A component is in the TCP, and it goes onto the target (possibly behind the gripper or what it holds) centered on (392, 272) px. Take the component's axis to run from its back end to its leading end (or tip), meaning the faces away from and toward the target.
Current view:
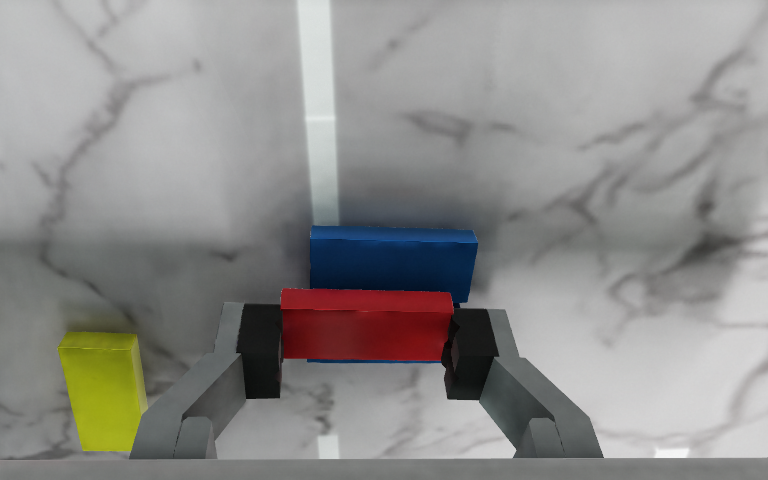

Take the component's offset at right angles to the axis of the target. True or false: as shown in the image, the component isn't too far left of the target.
False
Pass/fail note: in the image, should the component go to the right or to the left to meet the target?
To the right
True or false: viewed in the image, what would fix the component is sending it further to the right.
True
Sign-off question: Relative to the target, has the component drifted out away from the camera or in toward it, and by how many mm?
Out away from the camera, 9.5 mm
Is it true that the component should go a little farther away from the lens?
No
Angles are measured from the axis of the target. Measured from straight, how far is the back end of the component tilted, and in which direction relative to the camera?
8°, away from the camera
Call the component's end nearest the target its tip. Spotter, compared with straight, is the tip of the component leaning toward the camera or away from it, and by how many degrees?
Toward the camera, 8°
